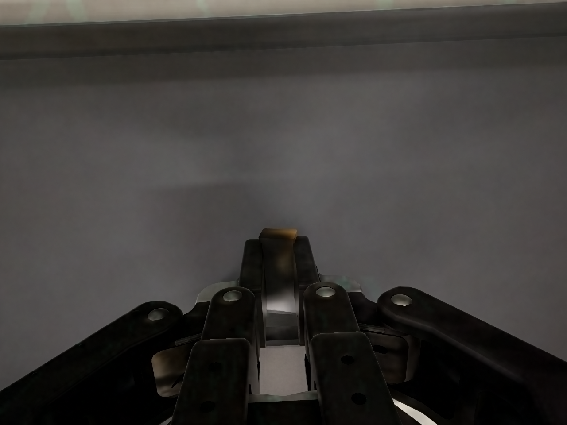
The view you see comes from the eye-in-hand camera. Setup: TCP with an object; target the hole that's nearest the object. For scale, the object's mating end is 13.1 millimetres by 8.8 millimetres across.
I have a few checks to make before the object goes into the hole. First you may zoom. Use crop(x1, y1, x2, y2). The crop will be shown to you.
crop(190, 180, 380, 370)
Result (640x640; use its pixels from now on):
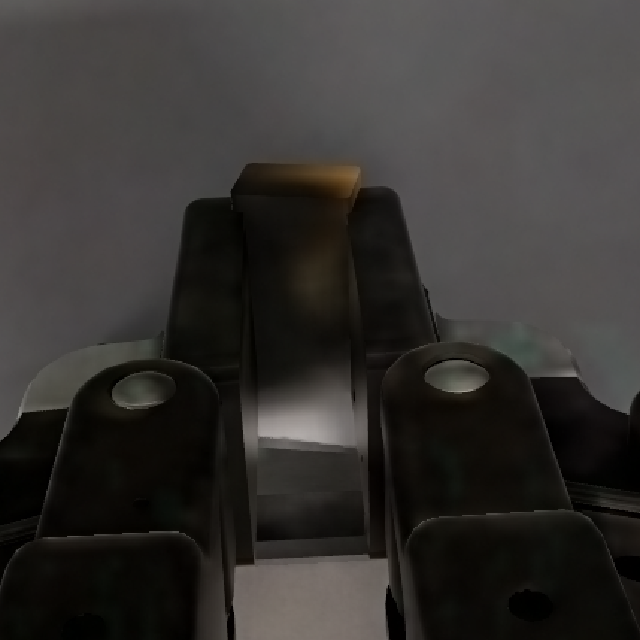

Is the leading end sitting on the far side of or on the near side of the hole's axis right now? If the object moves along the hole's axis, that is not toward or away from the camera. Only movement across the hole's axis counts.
Far side

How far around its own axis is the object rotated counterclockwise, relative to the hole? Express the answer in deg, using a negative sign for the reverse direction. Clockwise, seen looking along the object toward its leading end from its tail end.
-10

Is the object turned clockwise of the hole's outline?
Yes.

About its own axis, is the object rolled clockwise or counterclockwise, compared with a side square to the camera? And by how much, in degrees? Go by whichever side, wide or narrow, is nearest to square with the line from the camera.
Clockwise, 11 deg

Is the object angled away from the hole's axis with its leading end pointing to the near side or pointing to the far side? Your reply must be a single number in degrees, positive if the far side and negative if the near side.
11

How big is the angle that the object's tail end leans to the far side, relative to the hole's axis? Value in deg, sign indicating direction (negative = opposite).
-11

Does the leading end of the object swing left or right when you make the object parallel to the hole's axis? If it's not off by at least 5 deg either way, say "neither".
neither

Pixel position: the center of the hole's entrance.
[299, 515]

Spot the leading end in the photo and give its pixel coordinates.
[309, 428]

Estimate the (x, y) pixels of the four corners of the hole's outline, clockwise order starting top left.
[235, 496], [364, 490], [369, 535], [229, 542]

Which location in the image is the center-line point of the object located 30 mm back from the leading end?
[298, 195]

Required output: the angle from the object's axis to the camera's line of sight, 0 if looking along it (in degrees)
56 deg

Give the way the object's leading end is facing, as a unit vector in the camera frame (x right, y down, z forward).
[0.04, 0.94, 0.35]

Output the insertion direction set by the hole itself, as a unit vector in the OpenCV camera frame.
[0.05, 0.99, 0.16]

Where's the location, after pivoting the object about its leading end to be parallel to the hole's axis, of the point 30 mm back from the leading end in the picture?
[295, 178]

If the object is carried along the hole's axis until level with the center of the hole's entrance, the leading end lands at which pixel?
[312, 490]

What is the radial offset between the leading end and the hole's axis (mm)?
6 mm
